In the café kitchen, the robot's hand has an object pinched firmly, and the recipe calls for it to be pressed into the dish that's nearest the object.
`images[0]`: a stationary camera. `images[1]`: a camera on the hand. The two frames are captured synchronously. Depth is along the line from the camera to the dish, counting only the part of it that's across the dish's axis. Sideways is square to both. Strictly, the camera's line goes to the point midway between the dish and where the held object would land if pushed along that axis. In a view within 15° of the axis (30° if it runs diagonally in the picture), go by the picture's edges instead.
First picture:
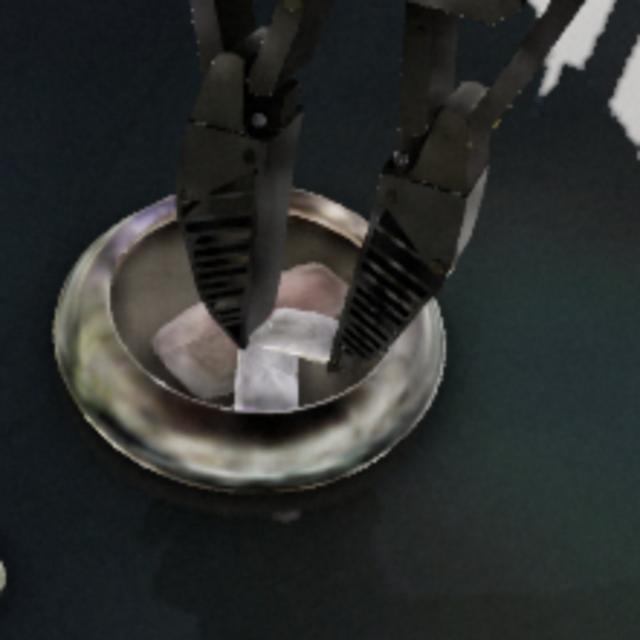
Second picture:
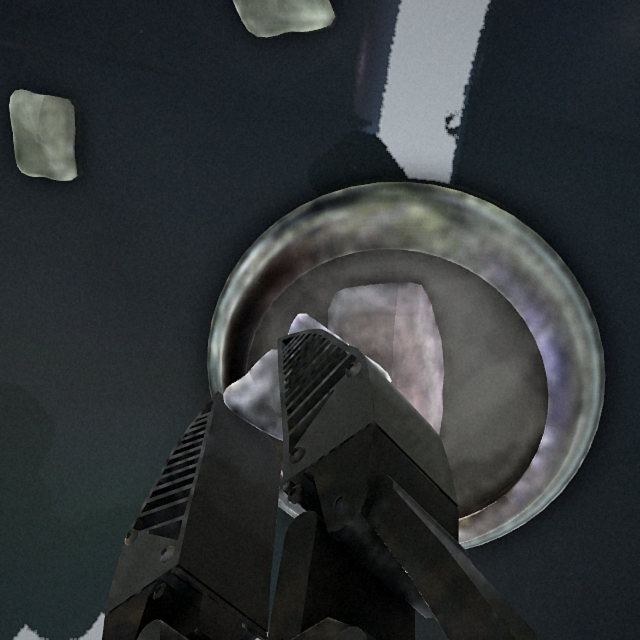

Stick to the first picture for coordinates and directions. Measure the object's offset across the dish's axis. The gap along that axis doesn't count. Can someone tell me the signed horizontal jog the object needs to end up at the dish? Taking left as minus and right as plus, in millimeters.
-15 mm

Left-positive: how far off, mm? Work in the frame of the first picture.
-15 mm

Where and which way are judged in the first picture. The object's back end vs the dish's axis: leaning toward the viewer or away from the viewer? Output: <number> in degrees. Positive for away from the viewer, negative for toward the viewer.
26

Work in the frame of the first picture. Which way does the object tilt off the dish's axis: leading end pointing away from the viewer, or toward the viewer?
Toward

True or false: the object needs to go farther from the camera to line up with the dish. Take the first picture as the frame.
True

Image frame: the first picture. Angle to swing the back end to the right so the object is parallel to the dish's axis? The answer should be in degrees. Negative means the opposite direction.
-3
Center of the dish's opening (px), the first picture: (255, 292)
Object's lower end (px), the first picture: (301, 338)
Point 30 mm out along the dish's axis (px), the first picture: (266, 220)
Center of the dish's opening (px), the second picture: (389, 399)
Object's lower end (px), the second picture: (282, 398)
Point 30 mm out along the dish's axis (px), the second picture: (376, 445)
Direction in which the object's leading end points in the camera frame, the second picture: [-0.14, -0.55, 0.83]
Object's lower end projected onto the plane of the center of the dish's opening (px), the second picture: (291, 384)
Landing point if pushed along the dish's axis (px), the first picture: (296, 363)
